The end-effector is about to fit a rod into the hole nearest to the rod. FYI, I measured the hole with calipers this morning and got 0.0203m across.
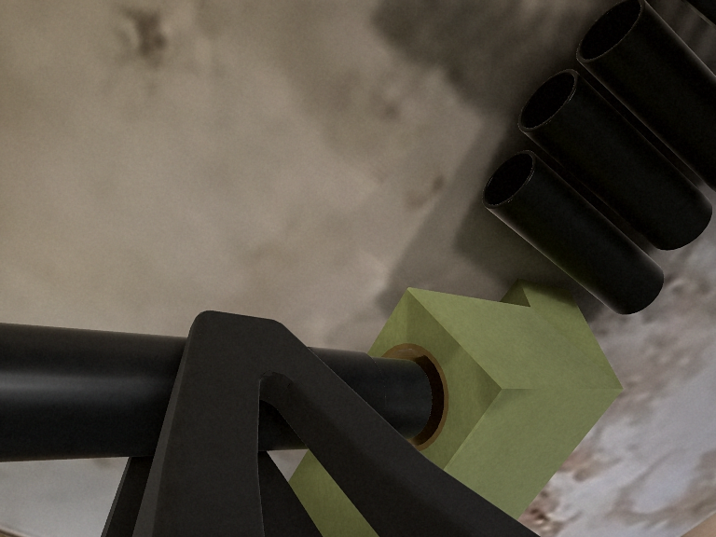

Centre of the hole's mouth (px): (406, 397)
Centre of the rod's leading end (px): (404, 398)
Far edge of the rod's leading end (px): (378, 399)
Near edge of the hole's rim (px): (444, 396)
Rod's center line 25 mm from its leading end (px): (297, 396)
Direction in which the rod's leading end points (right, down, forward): [0.77, 0.14, 0.62]
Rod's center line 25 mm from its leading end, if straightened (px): (304, 400)
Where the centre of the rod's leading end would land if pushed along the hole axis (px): (430, 398)
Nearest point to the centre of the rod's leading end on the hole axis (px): (380, 397)

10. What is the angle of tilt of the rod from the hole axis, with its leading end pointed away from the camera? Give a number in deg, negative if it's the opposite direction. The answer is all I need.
-4

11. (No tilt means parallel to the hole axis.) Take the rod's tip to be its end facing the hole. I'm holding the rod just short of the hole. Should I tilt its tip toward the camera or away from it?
Away from the camera.

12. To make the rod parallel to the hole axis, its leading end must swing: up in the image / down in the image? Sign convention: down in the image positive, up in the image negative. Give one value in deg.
-1

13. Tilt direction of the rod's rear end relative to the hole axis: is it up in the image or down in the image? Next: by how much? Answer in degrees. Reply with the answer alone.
1° up

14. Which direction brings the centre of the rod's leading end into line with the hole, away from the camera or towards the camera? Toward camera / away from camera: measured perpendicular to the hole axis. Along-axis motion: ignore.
Away
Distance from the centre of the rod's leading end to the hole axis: 7 mm
